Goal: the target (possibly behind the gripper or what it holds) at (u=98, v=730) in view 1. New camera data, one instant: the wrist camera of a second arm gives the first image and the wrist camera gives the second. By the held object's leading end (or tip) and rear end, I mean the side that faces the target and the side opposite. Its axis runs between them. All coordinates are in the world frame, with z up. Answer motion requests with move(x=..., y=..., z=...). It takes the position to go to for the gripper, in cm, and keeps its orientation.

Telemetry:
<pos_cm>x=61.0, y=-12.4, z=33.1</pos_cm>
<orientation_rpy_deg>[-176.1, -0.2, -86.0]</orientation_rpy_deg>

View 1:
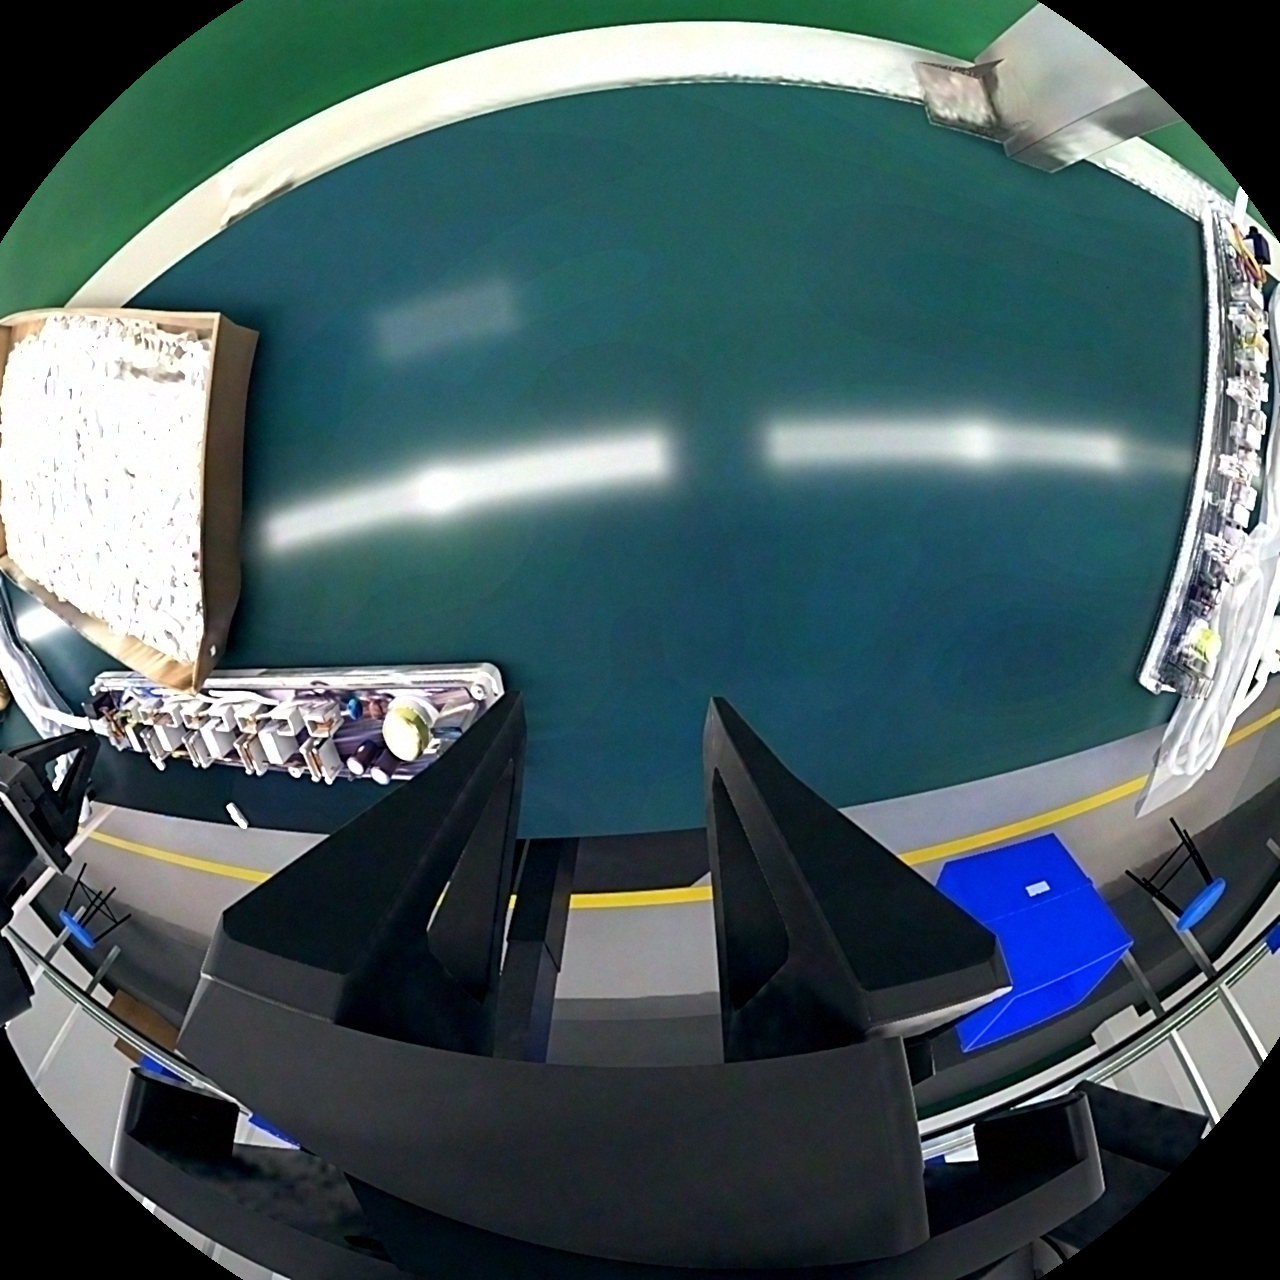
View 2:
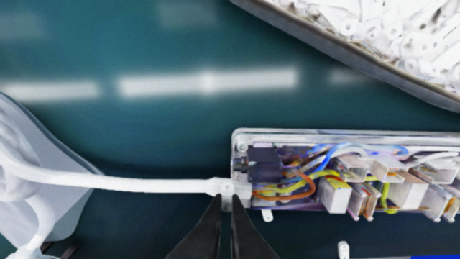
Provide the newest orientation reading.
[-176.1, -0.2, -86.0]
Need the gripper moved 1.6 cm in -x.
move(x=59.4, y=-12.4, z=33.1)
